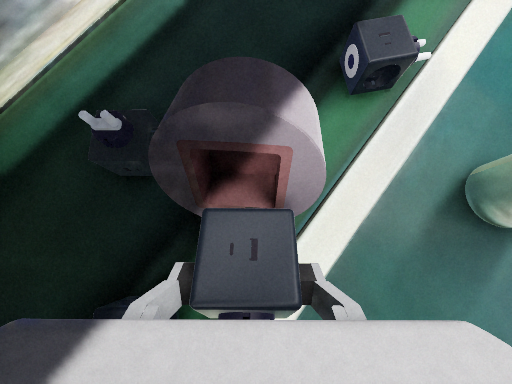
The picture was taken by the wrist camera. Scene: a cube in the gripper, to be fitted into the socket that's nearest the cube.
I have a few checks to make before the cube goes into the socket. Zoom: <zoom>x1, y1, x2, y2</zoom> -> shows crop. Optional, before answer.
<zoom>120, 110, 370, 360</zoom>
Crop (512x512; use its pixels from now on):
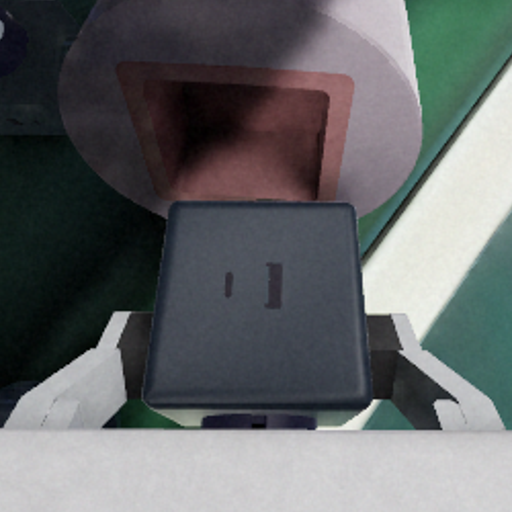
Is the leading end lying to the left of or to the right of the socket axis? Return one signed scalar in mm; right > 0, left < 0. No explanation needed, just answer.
12.9
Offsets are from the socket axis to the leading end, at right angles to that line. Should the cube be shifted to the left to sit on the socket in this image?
Yes
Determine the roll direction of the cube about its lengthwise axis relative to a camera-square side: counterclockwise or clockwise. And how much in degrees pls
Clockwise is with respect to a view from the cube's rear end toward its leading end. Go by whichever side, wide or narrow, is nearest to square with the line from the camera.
2° counterclockwise
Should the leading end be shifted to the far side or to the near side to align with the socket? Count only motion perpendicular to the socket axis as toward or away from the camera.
Near side
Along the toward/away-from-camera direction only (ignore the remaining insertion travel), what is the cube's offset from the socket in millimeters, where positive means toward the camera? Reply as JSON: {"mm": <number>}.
{"mm": -19.6}
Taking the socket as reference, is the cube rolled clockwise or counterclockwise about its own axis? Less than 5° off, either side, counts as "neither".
neither
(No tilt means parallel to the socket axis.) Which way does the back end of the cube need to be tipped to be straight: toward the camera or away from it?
The back end needs to be tipped toward the camera.
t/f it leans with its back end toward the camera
false
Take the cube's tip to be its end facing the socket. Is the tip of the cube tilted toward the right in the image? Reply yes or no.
no
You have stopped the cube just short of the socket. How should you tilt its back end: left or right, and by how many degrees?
Left, 5°
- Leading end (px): [264, 234]
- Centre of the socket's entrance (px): [239, 147]
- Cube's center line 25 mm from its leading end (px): [262, 305]
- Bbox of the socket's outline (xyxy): [139, 78, 331, 202]
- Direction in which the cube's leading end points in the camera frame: [0.01, -0.84, 0.54]
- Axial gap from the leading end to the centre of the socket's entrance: 21.3 mm
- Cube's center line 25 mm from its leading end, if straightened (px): [256, 302]
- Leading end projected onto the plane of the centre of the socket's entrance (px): [270, 186]
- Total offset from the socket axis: 23.5 mm
